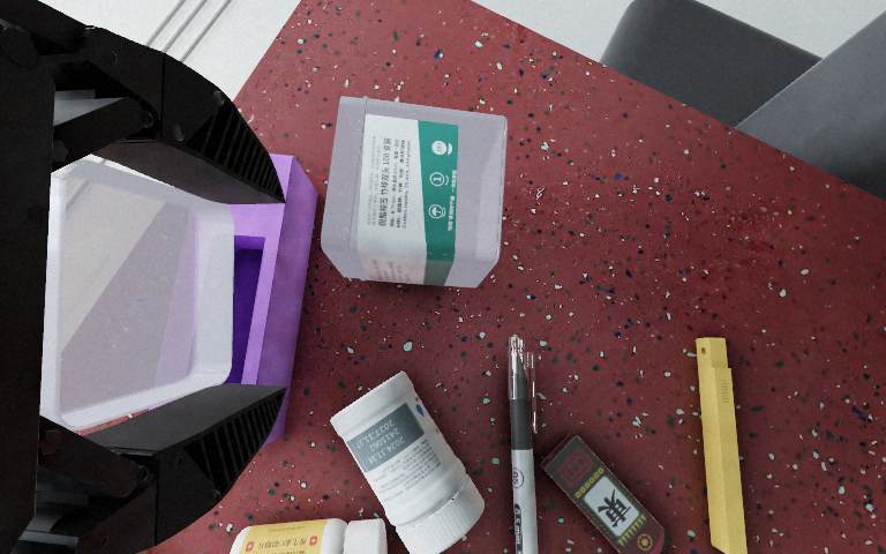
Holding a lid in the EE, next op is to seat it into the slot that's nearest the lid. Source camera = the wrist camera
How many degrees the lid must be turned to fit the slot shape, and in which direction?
4° clockwise
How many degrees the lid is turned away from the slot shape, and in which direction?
4° counterclockwise
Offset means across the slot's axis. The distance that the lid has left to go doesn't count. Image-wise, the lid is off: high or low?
High
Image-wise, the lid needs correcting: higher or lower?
Lower
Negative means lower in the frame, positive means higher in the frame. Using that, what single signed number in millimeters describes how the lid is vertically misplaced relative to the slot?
+9 mm
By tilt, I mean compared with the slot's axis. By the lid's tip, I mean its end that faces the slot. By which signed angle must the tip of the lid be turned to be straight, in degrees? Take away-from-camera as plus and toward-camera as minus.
+6°
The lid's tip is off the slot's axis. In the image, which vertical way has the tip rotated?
Up
